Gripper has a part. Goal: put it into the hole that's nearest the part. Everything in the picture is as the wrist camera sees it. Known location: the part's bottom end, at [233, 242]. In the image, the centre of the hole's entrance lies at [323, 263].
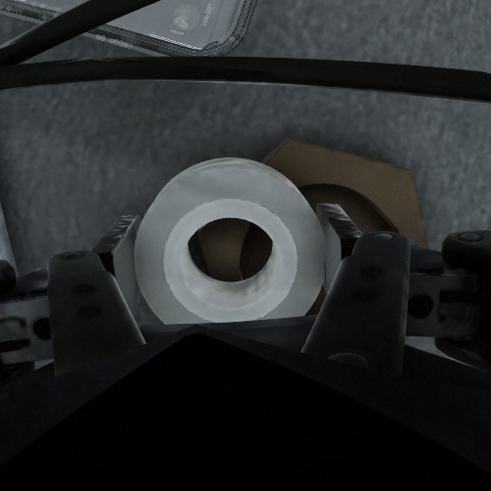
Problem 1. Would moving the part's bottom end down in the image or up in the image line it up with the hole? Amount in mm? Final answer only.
Down, 9.3 mm

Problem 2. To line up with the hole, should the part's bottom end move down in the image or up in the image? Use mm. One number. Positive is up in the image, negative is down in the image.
-9.3

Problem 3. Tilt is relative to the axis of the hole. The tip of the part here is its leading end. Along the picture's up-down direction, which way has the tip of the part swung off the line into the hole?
Upward

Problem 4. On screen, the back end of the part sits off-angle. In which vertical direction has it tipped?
Down

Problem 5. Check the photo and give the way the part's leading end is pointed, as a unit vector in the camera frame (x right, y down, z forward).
[-0.01, -0.16, 0.99]

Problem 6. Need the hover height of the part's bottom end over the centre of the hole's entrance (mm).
8.2 mm

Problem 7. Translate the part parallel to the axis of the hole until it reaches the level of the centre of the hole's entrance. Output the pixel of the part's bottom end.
[233, 237]
